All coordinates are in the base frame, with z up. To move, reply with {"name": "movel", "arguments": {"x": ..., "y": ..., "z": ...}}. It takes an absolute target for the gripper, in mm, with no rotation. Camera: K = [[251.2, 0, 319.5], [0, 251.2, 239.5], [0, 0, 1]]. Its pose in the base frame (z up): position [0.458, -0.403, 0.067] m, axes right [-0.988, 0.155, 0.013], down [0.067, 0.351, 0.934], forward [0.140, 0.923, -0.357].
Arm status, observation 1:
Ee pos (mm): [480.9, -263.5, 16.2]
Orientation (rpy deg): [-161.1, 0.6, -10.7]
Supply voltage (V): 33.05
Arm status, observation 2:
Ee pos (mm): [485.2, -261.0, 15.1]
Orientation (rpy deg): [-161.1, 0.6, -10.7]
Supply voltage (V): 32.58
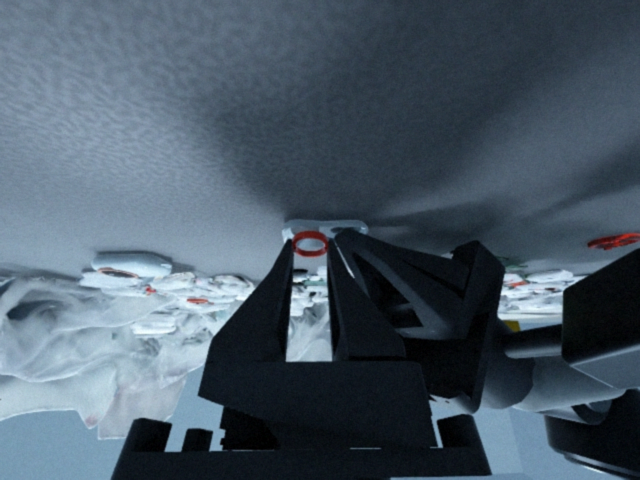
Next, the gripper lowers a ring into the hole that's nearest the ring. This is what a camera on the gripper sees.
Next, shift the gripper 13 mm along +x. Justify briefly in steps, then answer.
Now at [485.2, -261.0, 15.1]
Move by [13.0, 0.0, 0.0]
x: 485.2 + 13.0 = 498.2
y: -261.0 + 0.0 = -261.0
z: 15.1 + 0.0 = 15.1
Final answer: {"name": "movel", "arguments": {"x": 498.2, "y": -261.0, "z": 15.1}}
